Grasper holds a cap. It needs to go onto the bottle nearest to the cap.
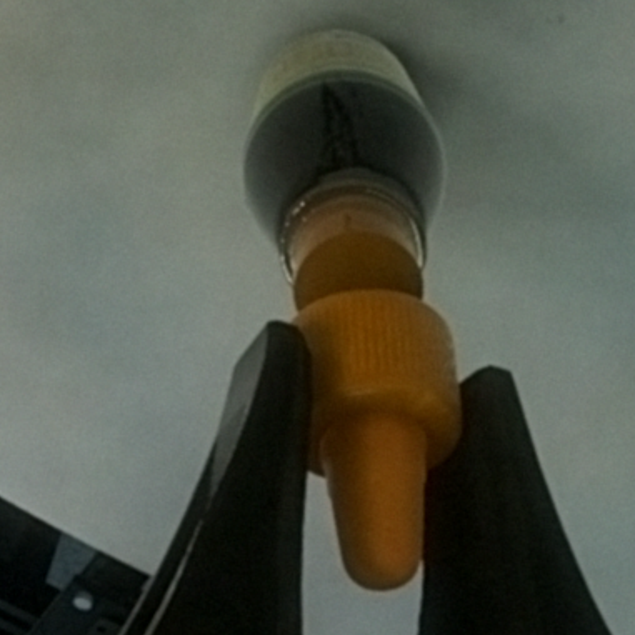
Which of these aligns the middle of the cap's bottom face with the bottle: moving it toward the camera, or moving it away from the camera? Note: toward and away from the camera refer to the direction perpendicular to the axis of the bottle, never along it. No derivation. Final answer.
toward
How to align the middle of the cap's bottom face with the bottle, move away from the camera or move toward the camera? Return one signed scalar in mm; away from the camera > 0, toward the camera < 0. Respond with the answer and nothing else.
-4.5
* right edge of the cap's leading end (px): (453, 340)
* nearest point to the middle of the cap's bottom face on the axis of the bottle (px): (363, 327)
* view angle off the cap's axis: 50 degrees
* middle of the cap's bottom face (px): (365, 349)
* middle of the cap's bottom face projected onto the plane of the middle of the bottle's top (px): (360, 312)
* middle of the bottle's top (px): (358, 292)
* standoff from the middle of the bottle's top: 13.6 mm
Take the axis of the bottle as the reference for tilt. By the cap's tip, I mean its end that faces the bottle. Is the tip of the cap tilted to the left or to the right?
The tip is tilted to the right.
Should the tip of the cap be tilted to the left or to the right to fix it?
The tip should be tilted to the left.
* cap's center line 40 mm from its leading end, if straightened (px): (384, 499)
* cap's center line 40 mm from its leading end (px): (381, 550)
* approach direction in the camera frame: [-0.07, -0.33, 0.94]
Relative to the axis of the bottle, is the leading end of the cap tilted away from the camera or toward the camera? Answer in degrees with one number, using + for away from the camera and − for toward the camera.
-18
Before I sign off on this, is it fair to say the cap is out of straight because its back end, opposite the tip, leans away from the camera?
Yes
